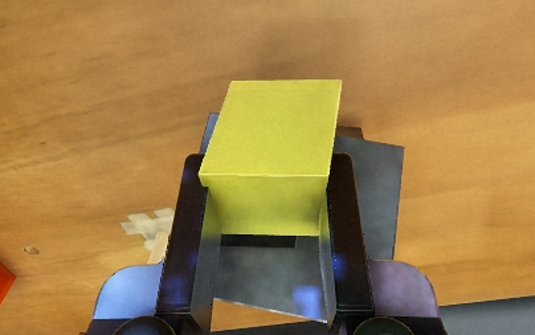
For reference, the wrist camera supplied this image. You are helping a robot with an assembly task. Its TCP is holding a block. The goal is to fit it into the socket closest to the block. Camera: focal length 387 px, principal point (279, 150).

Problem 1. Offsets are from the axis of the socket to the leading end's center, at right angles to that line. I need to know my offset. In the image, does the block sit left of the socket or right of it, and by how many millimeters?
Right of it, 7 mm
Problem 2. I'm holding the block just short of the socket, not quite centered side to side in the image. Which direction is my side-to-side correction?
Leftward.
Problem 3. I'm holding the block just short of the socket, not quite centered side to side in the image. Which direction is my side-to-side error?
Rightward.
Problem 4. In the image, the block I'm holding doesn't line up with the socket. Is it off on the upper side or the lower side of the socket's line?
upper
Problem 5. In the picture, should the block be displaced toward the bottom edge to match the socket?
Yes
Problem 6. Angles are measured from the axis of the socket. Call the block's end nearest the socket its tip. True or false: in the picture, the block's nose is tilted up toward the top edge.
False
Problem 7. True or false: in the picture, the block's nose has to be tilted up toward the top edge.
True
